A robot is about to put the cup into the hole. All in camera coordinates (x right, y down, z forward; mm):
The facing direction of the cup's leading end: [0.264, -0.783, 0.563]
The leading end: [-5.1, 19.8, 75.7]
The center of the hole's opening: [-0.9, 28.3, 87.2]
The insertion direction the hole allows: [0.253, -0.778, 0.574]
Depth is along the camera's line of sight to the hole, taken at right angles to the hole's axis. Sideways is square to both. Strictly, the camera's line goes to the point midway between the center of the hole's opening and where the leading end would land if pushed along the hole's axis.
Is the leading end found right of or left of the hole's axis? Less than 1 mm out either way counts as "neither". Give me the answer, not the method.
left
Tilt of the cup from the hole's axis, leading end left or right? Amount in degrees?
right, 1°
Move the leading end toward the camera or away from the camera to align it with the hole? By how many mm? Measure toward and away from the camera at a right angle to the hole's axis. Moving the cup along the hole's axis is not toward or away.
away, 13.6 mm
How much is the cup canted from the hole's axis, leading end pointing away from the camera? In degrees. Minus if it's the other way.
-1
